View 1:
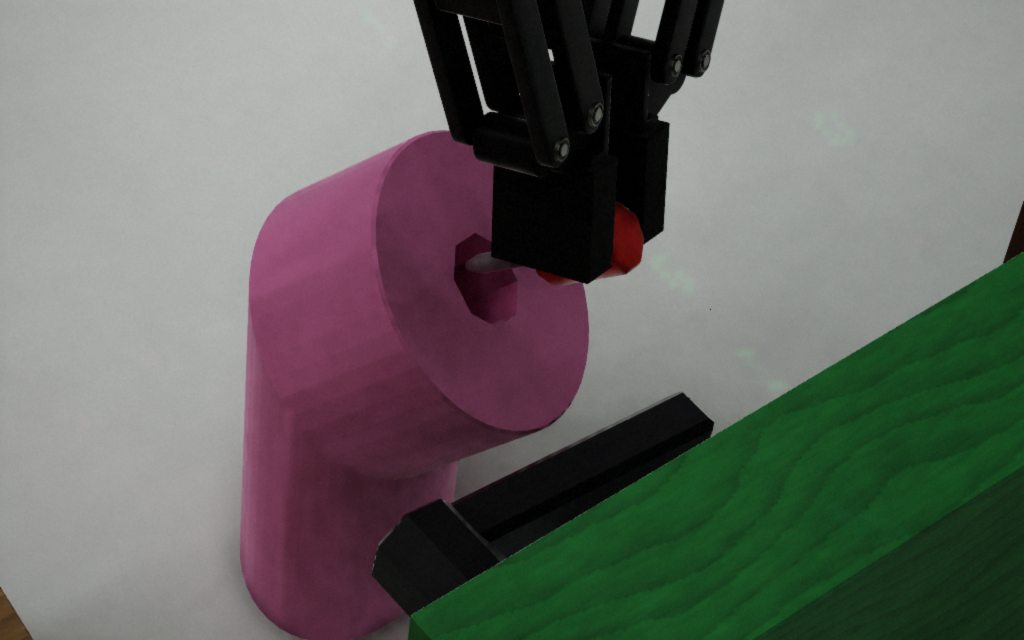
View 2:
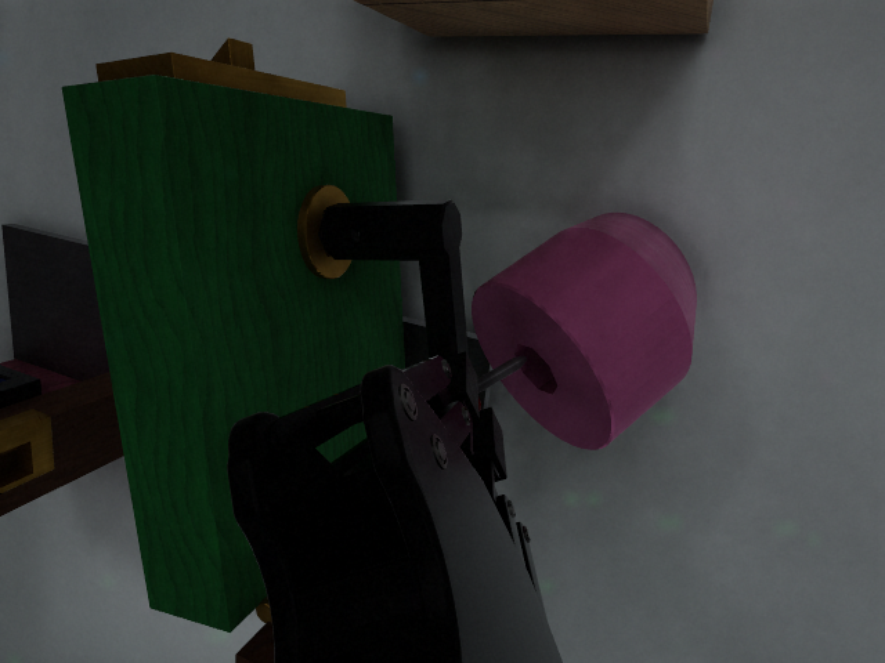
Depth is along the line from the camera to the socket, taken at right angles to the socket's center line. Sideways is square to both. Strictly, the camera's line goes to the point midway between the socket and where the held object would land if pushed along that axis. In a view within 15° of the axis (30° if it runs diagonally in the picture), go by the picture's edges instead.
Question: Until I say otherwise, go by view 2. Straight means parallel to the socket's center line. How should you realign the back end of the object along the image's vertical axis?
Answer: Tilt it down
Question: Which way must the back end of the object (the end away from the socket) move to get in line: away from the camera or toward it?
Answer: Toward it
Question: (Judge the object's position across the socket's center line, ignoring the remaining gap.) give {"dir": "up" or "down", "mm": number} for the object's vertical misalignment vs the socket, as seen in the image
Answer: {"dir": "up", "mm": 4}
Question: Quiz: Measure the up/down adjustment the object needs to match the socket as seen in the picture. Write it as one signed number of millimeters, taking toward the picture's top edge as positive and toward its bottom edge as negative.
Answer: -4 mm
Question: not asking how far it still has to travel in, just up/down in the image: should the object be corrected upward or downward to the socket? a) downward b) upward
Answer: a
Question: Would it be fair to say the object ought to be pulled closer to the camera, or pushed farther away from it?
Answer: pushed
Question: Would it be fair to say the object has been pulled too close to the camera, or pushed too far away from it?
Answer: pulled
